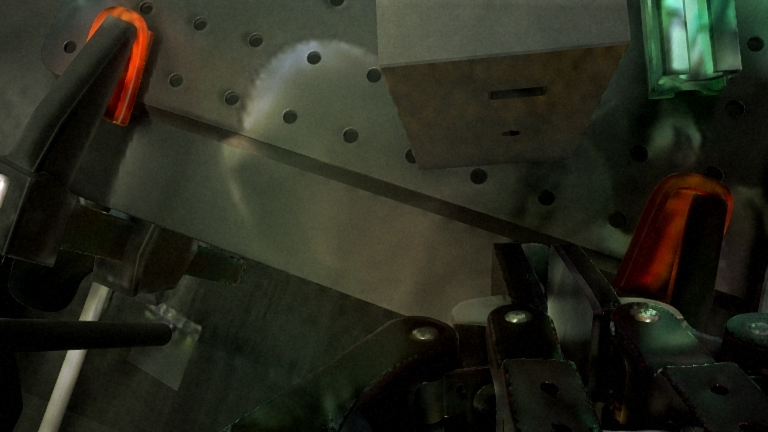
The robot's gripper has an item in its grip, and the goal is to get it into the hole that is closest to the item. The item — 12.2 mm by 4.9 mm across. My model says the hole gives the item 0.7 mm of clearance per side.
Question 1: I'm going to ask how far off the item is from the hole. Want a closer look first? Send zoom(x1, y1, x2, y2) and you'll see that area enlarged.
zoom(390, 50, 630, 290)
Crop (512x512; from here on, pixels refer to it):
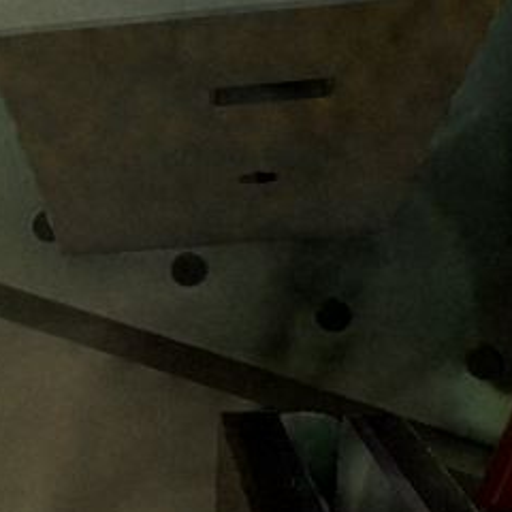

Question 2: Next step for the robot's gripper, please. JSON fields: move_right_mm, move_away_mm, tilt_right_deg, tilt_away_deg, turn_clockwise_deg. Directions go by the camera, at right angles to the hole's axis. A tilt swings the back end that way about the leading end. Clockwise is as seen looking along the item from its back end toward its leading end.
{"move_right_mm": 0.2, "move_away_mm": -10.2, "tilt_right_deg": 0, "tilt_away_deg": 3, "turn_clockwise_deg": -12}

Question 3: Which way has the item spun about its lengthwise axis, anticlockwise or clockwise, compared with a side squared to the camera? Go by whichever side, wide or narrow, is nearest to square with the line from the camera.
clockwise
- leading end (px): (295, 415)
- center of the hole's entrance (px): (271, 92)
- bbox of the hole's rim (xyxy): [214, 78, 330, 106]
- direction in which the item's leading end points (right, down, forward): [-0.02, -0.97, 0.23]

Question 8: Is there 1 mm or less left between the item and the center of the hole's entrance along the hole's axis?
no
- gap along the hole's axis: 38 mm
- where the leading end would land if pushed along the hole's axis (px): (271, 119)
